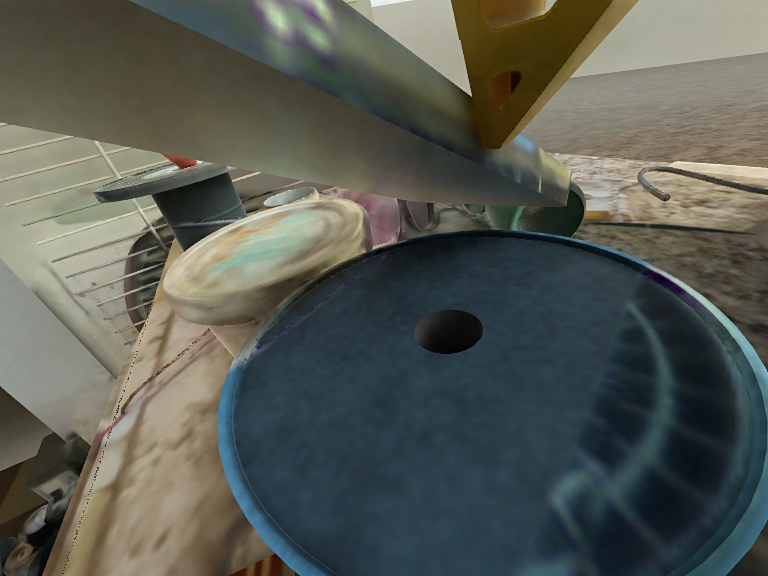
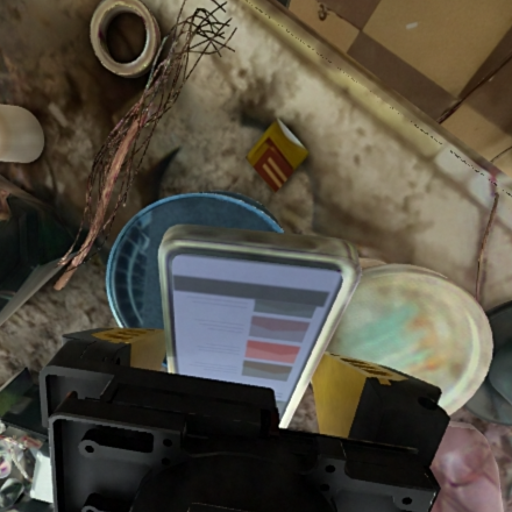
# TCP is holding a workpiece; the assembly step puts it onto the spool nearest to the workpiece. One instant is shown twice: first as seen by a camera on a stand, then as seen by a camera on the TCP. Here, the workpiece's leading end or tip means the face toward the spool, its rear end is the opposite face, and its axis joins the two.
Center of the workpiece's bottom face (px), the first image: (375, 177)
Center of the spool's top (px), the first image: (446, 328)
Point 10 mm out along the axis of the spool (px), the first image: (442, 301)
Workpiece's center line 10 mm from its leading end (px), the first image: (378, 143)
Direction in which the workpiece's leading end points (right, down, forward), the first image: [-0.08, 0.98, 0.19]
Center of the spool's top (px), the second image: (202, 292)
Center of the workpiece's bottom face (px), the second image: (238, 348)
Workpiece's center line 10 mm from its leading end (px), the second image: (237, 364)
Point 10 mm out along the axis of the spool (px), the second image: (199, 297)
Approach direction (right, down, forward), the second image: [0.11, -0.35, 0.93]
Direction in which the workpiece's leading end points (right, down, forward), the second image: [0.14, -0.72, 0.68]
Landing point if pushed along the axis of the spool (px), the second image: (241, 317)
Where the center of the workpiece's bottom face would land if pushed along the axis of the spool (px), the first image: (398, 285)

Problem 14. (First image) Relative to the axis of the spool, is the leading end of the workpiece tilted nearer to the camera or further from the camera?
Nearer

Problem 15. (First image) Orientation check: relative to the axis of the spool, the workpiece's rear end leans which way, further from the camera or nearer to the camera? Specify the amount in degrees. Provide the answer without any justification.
21° further

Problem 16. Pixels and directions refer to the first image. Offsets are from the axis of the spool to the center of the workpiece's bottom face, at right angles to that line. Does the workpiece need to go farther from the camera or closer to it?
Closer to the camera, by 29 mm.

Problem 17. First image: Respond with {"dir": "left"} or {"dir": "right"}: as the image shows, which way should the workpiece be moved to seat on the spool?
{"dir": "right"}

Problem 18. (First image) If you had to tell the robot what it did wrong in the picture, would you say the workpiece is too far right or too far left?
I'd say it's too far left.

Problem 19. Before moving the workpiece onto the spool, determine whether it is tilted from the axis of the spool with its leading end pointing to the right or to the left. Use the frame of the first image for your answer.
Left

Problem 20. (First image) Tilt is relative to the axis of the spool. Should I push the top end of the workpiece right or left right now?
Left
